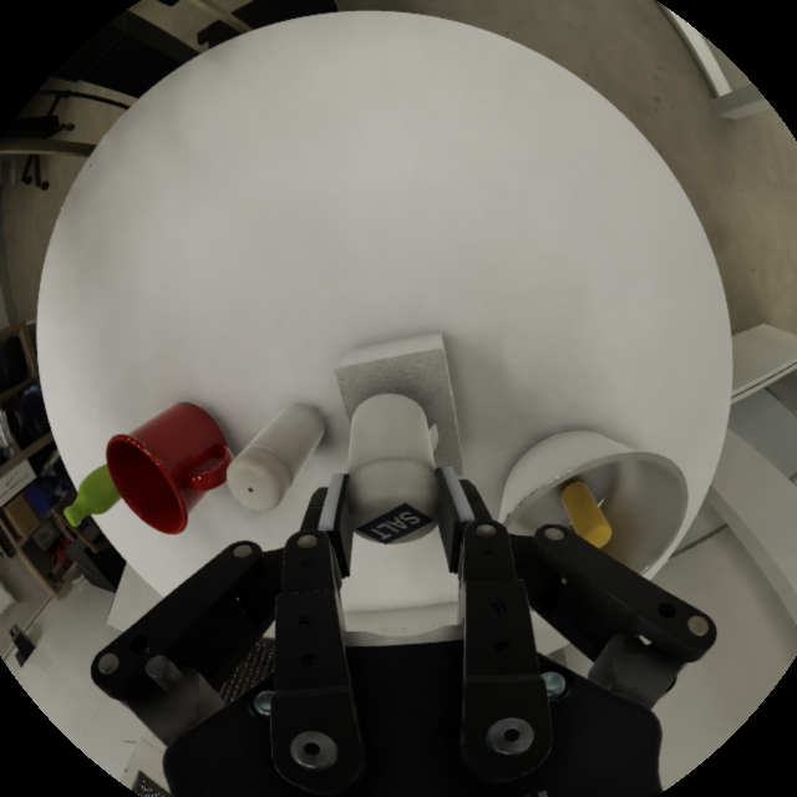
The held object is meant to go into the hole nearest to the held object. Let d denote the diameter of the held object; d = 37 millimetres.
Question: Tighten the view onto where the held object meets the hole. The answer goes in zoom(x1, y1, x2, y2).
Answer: zoom(260, 310, 570, 620)
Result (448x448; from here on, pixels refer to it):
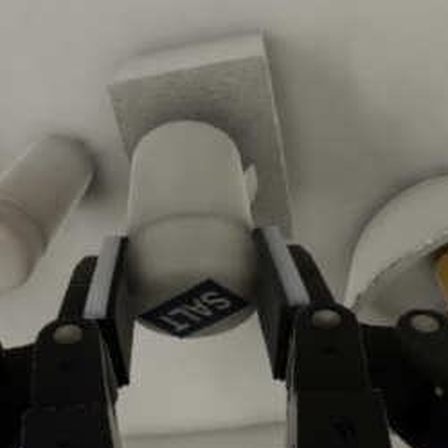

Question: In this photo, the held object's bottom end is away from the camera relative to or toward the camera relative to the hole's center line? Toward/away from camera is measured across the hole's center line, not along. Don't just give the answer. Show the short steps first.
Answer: Leading end at (185, 161), hole at (206, 183)
Gap along the axis ≈ 13.3 mm
Pushed straight in, it lands at (190, 145)
Its miss has a component of 32.3 px toward the camera
Scale that way ≈ 2.37 px/mm
Offset = 32.3 / 2.37 = 13.6 mm
=> toward

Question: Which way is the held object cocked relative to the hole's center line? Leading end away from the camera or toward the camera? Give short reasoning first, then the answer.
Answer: Leading end at (185, 161)
50 mm back along its center line: (191, 279)
If it were straight, that would be at (159, 247)
The difference has a component of 28.5 px away from the camera
At about 2.94 px/mm, that's 28.5 / 2.94 = 9.7 mm
Its rear end leans asin(9.7 / 50) = 11° that way, so its leading end points toward the camera
=> toward

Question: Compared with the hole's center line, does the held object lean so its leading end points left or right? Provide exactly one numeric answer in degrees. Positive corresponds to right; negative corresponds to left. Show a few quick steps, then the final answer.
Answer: Leading end at (185, 161)
50 mm back along its center line: (191, 279)
If it were straight, that would be at (159, 247)
The difference has a component of 38.9 px right
At about 3.85 px/mm, that's 38.9 / 3.85 = 10.1 mm
Its rear end leans asin(10.1 / 50) = 12° that way, so its leading end points left
=> -12
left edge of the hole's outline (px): (157, 171)
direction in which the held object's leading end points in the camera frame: [-0.05, -0.58, 0.81]
